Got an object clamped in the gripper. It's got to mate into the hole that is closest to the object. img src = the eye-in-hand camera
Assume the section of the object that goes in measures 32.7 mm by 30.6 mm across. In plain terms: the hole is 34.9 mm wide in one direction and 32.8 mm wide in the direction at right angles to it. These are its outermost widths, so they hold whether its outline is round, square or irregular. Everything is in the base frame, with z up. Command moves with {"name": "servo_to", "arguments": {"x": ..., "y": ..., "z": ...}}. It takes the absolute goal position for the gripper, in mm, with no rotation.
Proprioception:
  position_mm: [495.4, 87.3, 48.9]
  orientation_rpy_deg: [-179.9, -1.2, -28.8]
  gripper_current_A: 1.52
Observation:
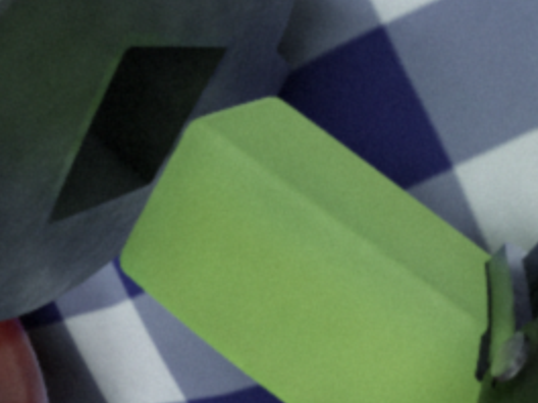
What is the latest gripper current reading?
1.52 A

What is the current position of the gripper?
[495.4, 87.3, 48.9]
